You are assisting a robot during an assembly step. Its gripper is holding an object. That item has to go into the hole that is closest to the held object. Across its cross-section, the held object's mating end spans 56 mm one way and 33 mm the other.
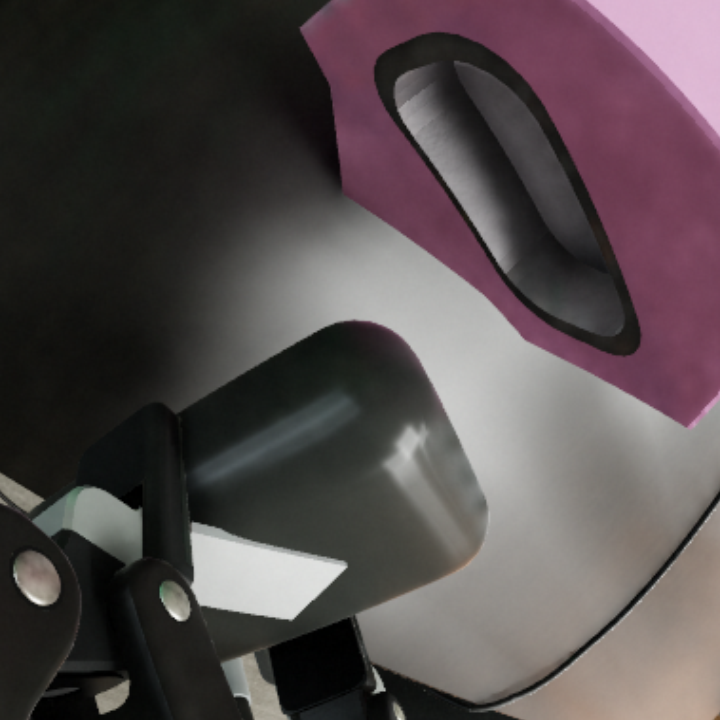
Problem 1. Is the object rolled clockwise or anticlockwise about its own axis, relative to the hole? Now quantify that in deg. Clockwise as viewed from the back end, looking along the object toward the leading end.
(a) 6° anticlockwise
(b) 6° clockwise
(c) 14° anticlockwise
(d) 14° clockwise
b

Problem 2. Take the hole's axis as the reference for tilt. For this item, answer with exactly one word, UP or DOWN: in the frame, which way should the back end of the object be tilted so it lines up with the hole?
DOWN

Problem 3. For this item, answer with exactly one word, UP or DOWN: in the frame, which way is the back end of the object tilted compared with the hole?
UP

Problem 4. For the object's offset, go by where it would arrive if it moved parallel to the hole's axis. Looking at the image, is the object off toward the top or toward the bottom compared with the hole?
It's off toward the bottom of the image.

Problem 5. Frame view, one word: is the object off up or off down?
down

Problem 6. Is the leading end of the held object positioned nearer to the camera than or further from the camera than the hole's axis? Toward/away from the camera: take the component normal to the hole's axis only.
Further

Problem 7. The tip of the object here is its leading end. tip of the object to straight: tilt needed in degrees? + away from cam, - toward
+7°

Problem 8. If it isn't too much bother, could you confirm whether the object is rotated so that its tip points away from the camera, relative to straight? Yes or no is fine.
No

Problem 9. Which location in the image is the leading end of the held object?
[455, 431]

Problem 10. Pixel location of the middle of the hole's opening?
[514, 208]

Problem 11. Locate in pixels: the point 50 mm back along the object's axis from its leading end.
[232, 539]

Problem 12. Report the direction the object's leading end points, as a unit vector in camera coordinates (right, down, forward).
[0.86, -0.44, -0.26]

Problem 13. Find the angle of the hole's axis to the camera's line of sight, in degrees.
62°

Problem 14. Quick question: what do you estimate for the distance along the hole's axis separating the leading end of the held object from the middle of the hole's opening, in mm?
33.5 mm

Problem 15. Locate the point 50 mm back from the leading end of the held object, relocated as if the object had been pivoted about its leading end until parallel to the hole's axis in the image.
[266, 607]
